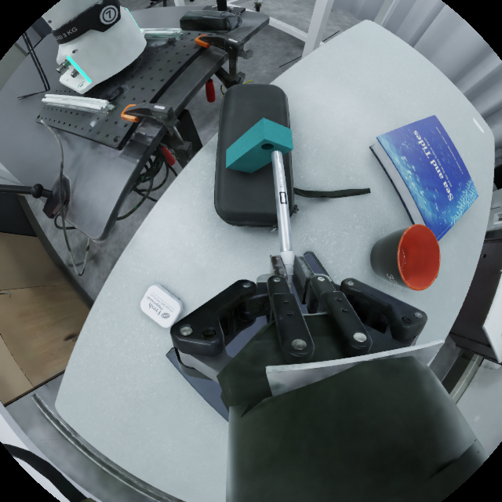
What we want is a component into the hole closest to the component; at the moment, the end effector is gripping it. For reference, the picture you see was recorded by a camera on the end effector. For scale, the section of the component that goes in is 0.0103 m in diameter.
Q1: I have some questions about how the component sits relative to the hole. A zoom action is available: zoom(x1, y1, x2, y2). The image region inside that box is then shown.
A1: zoom(220, 100, 320, 200)
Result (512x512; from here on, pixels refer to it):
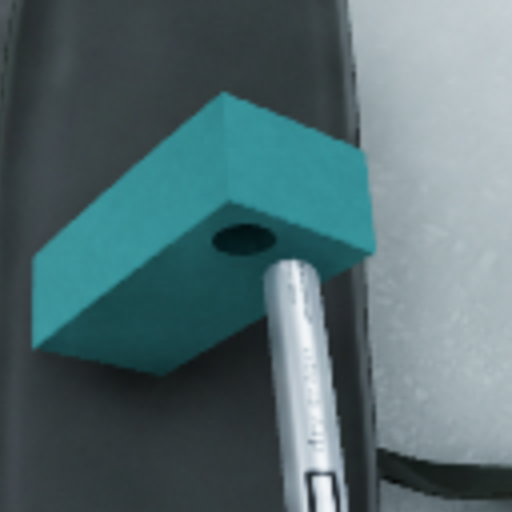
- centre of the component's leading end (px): (289, 274)
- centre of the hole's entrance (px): (244, 240)
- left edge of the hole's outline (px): (211, 242)
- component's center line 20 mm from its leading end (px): (300, 357)
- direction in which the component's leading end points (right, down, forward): [-0.04, -0.97, 0.24]
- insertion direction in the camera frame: [-0.02, -1.00, 0.04]
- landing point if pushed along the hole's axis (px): (287, 248)
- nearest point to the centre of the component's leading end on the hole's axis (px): (245, 266)
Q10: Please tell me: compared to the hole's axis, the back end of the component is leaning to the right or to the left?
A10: right
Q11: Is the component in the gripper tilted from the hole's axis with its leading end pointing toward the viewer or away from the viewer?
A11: away
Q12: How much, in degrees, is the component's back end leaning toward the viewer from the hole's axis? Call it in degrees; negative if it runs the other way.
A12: +11
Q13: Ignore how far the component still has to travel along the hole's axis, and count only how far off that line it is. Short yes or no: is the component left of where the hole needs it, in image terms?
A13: No
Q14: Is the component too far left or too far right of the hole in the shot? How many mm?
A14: Right, 8.2 mm
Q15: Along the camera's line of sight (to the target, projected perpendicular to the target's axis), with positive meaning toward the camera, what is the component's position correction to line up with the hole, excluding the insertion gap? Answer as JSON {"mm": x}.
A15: {"mm": 4.2}
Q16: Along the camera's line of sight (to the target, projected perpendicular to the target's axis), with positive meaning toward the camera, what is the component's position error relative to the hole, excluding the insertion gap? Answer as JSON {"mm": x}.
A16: {"mm": -4.2}
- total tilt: 11°
